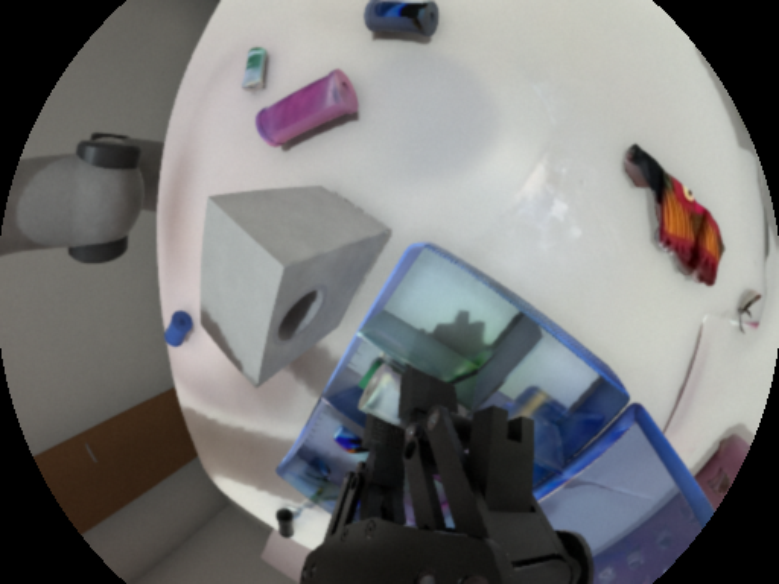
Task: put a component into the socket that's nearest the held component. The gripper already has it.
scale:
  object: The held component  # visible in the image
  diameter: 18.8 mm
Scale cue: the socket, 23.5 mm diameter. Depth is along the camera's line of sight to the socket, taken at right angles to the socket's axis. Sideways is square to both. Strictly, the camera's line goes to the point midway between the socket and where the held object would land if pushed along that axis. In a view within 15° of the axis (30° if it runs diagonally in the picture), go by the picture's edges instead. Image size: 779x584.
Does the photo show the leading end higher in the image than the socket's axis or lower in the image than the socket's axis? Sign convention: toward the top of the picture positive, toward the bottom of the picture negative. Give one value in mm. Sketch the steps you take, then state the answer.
Leading end at [371, 386], socket at [301, 316]
Gap along the axis ≈ 35.2 mm
Pushed straight in, it lands at [299, 325]
Its miss has a component of 8.5 px toward the bottom of the picture
Scale that way ≈ 2.65 px/mm
Offset = 8.5 / 2.65 = 3.2 mm
=> -3.2
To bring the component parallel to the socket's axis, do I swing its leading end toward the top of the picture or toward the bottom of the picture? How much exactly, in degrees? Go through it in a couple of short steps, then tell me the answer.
Leading end at [371, 386]
10 mm back along its center line: [395, 398]
If it were straight, that would be at [393, 403]
The difference has a component of 4.5 px toward the top of the picture
At about 2.74 px/mm, that's 4.5 / 2.74 = 1.6 mm
Its rear end leans asin(1.6 / 10) = 9° that way, so its leading end points toward the bottom of the picture
=> Up, 9 degrees
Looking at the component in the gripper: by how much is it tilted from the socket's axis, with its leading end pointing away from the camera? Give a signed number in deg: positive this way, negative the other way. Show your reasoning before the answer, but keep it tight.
If it were straight, the component would be seen about 90° from end-on
It's seen about 100° from end-on
Its rear end leans 100 - 90 = 10° further from the camera, so its leading end points nearer to the camera
=> -10
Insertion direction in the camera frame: [-0.79, -0.59, 0.17]
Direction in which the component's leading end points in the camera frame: [-0.85, -0.52, -0.06]
